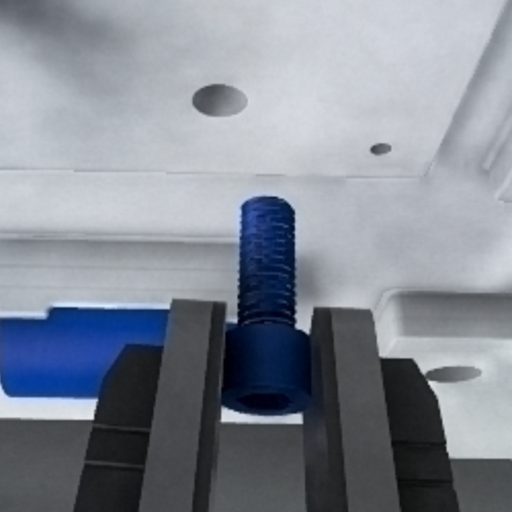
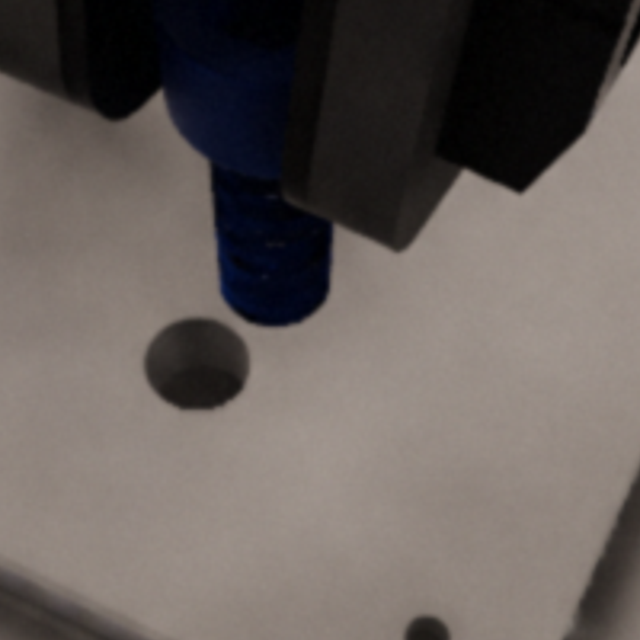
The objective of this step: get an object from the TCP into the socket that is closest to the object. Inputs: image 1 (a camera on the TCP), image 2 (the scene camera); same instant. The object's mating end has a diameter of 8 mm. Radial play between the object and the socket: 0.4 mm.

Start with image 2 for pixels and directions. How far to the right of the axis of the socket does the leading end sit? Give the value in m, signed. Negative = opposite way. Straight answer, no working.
0.0065
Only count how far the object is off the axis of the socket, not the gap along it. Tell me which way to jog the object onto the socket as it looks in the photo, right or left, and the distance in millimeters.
Left, 6.5 millimeters
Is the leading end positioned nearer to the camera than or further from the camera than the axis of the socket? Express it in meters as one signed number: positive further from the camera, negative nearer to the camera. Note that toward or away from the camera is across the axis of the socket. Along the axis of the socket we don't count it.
-0.0038
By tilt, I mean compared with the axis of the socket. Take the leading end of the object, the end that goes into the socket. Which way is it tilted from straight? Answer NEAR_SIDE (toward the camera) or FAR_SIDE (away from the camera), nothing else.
NEAR_SIDE
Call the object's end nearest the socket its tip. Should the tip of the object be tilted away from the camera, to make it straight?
Yes
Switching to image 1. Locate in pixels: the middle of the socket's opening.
x=220, y=101
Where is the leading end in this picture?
x=267, y=209
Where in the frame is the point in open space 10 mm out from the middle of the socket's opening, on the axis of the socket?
x=218, y=153
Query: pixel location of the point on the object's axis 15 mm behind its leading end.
x=266, y=303
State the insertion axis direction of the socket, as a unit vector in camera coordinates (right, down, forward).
[0.01, -0.82, 0.57]
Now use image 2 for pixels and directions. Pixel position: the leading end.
x=275, y=283
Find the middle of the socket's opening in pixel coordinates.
x=198, y=363
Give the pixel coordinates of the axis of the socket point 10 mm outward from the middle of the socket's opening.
x=191, y=307
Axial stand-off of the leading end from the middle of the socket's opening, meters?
0.0200 m
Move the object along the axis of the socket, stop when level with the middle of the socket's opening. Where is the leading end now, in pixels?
x=275, y=397
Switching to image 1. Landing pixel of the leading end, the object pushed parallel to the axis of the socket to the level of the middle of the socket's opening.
x=265, y=101
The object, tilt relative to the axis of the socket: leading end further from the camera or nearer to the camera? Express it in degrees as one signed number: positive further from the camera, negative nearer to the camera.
2.4
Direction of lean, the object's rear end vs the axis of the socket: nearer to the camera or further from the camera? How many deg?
2.4° nearer
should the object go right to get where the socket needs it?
no
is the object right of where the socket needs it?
yes
